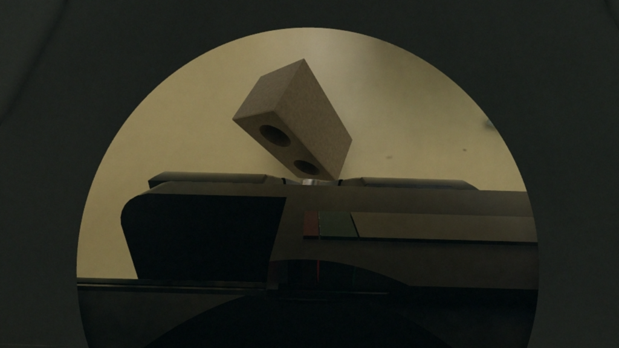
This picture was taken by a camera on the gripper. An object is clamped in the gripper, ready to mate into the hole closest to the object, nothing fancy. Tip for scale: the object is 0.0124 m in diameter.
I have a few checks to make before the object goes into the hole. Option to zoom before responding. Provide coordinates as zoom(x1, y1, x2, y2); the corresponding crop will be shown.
zoom(260, 130, 360, 230)
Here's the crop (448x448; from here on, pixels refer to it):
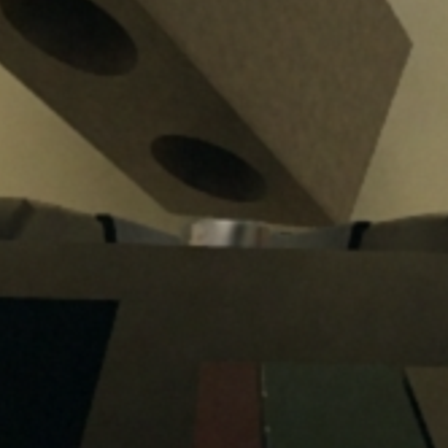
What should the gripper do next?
Tilt the object's tail end 22° left and 11° towards the camera, pivoting on its leading end. Shift the object 5 mm left and 2 mm away from the camera. Then slide it straight in.
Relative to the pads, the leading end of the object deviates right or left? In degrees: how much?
Unclear from this view: somewhere between 12° left and 27° right. A closer look or another angle would help.
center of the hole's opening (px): (208, 170)
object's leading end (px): (225, 225)
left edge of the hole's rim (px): (150, 145)
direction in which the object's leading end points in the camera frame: [0.02, -0.99, 0.16]
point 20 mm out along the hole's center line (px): (149, 304)
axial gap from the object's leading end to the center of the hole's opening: 7 mm
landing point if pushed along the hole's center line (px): (245, 178)
